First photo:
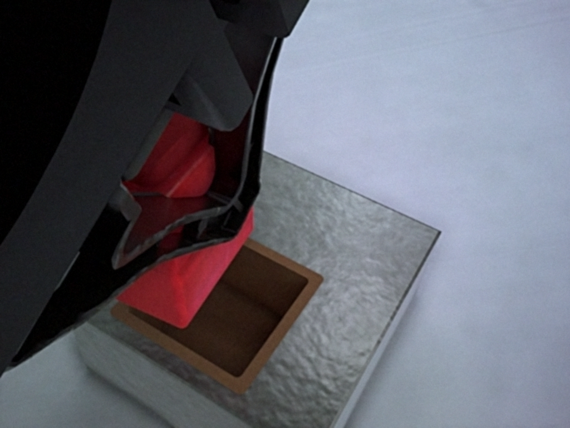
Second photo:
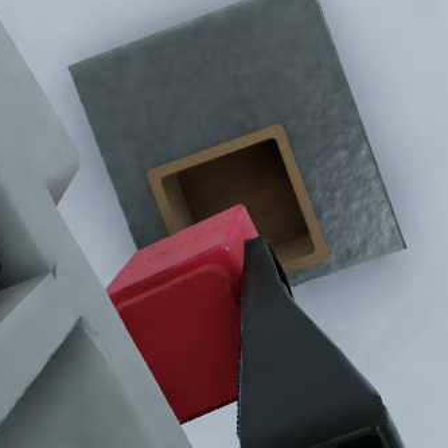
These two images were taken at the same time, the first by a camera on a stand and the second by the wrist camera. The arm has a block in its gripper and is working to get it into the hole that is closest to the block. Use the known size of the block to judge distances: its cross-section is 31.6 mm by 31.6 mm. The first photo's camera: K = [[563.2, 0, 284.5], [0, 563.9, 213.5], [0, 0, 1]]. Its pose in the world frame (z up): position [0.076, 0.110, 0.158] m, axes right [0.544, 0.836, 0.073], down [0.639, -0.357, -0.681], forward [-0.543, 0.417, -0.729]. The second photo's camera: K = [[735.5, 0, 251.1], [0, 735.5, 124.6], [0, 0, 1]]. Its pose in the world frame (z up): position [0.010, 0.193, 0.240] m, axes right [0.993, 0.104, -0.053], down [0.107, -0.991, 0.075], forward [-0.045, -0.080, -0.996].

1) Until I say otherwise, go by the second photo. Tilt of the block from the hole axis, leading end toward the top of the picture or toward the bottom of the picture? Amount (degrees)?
up, 2.2°
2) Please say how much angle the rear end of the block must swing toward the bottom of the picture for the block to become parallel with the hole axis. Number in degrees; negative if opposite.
-2.2
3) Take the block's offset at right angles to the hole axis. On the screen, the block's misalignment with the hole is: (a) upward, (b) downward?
(b) downward
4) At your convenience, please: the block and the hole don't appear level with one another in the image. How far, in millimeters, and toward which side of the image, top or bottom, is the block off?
Toward the bottom, 12.9 mm
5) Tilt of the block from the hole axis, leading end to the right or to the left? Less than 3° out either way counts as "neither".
neither
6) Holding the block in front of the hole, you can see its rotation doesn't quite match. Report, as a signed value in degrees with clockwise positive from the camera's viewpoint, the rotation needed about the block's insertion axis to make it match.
+5.7 degrees
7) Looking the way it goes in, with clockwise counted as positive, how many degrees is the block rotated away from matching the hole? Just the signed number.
-5.7
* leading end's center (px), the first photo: x=162, y=249
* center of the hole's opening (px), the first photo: x=221, y=294
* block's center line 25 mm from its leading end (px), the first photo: x=145, y=168
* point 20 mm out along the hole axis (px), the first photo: x=220, y=246
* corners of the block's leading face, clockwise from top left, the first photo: x=144, y=184, x=255, y=226, x=184, y=330, x=60, y=274
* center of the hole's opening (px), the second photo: x=237, y=214
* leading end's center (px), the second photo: x=214, y=282
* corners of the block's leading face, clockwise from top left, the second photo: x=132, y=253, x=242, y=202, x=296, y=312, x=186, y=361
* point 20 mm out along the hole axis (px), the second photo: x=232, y=230
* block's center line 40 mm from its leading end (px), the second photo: x=189, y=347
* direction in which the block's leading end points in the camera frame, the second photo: [0.08, -0.11, 0.99]
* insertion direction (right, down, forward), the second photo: [0.05, -0.07, 1.00]
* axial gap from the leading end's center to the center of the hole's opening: 23.6 mm
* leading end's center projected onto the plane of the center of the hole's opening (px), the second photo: x=222, y=259
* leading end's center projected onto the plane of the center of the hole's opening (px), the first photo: x=170, y=307
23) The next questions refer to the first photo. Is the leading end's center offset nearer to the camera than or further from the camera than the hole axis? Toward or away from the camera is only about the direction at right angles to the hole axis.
nearer
